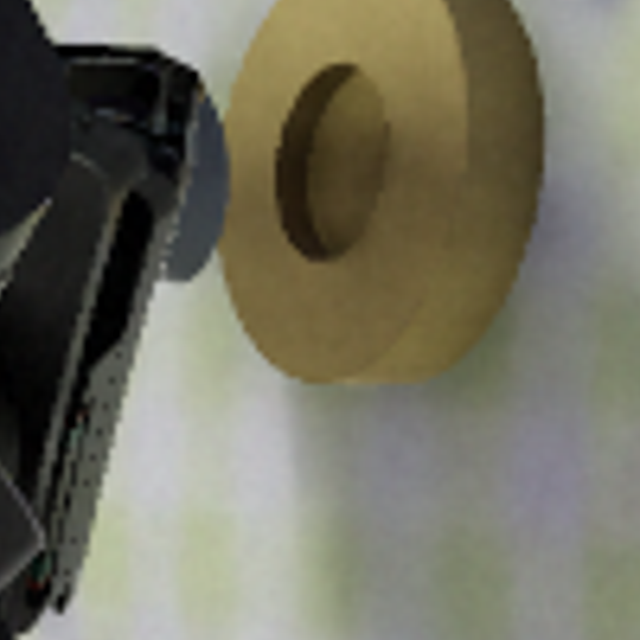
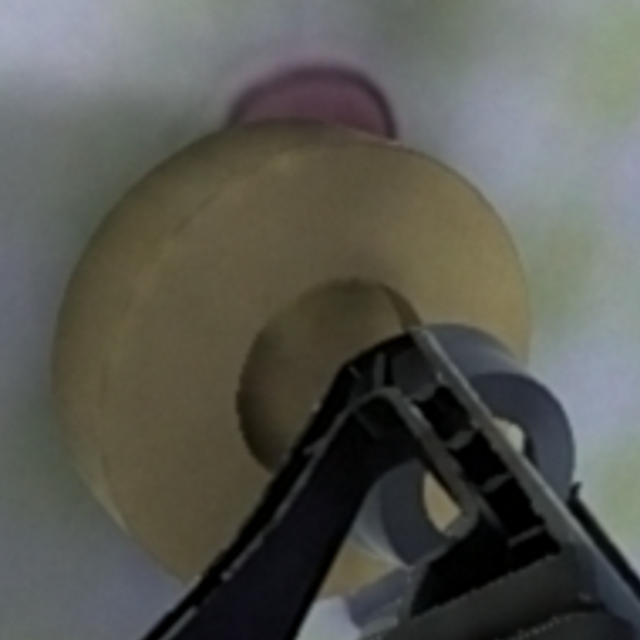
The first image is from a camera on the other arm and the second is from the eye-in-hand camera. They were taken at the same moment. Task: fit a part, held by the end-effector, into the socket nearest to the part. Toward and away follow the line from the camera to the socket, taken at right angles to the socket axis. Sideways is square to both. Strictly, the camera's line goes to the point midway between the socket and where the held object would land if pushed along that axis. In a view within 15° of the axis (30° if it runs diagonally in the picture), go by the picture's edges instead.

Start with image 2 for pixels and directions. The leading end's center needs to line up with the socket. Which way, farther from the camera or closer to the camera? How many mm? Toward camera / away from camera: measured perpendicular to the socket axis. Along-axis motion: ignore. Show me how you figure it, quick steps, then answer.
Image 2: leading end at (429, 443), socket at (337, 384)
Image 1: leading end at (179, 180), socket at (329, 161)
Let g be the gap along the axis, d the offset away from image 2's camera, and s the offset downward in image 2
s ≈ -0.2 mm
In image 2 it looks 15.7 mm out along the axis: 0.59 g + 0.81 d = 15.7
In image 1 it looks 29.6 mm out along the axis: 0.78 g - 0.16 d - 0.6 s = 29.6
Solving: g = 36.3 mm, d = -7.1 mm
Final answer: Farther, 7.1 mm

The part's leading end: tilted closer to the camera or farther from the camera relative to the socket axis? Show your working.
If it were straight, the part would be seen about 41° from end-on
It's seen about 35° from end-on
Its rear end leans 41 - 35 = 6° closer to the camera, so its leading end points farther from the camera
Final answer: Farther
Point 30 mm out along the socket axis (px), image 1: (215, 146)
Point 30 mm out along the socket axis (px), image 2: (435, 449)
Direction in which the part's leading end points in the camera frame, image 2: [-0.48, -0.25, 0.84]
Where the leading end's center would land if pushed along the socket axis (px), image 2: (310, 364)
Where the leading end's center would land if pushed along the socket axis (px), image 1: (318, 196)
